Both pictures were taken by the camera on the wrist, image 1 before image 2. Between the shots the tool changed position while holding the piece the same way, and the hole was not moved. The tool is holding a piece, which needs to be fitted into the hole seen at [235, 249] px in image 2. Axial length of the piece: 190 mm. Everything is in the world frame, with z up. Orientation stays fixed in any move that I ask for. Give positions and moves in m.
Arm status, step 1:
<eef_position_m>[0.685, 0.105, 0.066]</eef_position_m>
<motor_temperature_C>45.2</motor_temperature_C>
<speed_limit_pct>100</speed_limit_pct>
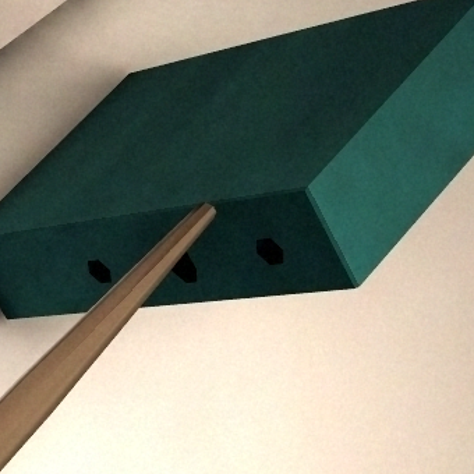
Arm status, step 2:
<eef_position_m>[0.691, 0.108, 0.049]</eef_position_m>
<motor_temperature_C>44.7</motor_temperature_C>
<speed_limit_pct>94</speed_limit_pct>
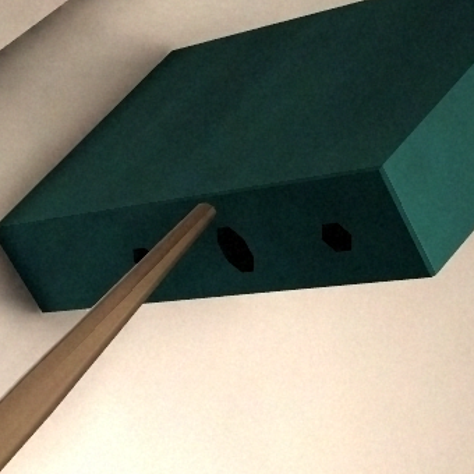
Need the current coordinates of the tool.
[0.691, 0.108, 0.049]
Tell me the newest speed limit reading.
94%
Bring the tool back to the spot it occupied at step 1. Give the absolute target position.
[0.685, 0.105, 0.066]
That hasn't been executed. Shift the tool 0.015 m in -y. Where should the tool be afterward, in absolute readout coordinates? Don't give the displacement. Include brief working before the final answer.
Now at [0.691, 0.108, 0.049]
Move by [0.000, -0.015, 0.000]
x: 0.691 + 0.000 = 0.691
y: 0.108 - 0.015 = 0.093
z: 0.049 + 0.000 = 0.049
Answer: [0.691, 0.093, 0.049]
